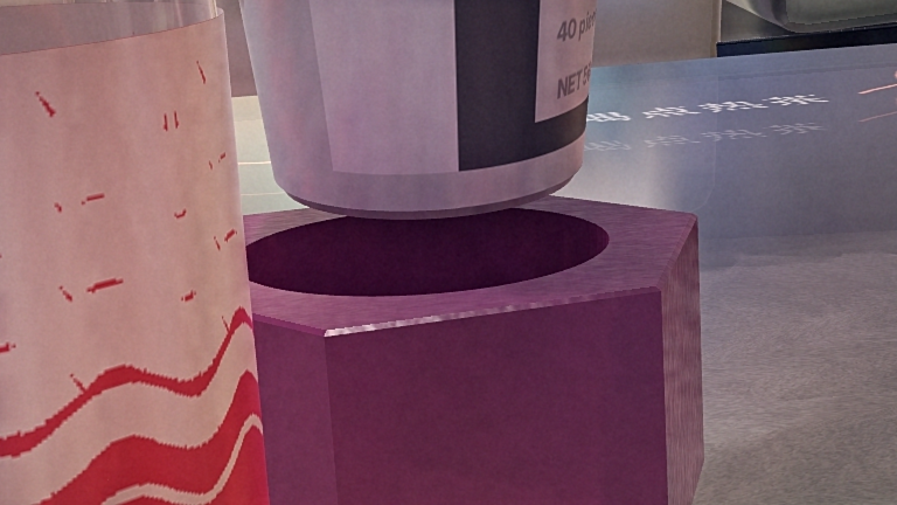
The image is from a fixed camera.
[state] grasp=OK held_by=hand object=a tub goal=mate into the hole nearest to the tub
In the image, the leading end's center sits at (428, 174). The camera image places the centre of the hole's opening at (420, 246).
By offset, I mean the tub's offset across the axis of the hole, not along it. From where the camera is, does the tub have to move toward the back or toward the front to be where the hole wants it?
front

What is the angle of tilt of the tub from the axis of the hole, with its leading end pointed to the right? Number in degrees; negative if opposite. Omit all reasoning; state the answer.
-0.6

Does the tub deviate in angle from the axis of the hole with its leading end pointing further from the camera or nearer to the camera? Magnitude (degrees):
further, 5.6 degrees

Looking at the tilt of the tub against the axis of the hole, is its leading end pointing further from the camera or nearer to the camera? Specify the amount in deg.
further, 5.6 degrees
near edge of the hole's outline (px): (422, 294)

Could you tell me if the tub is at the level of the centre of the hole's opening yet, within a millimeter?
no
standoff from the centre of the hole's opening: 9.7 mm
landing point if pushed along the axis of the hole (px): (432, 230)
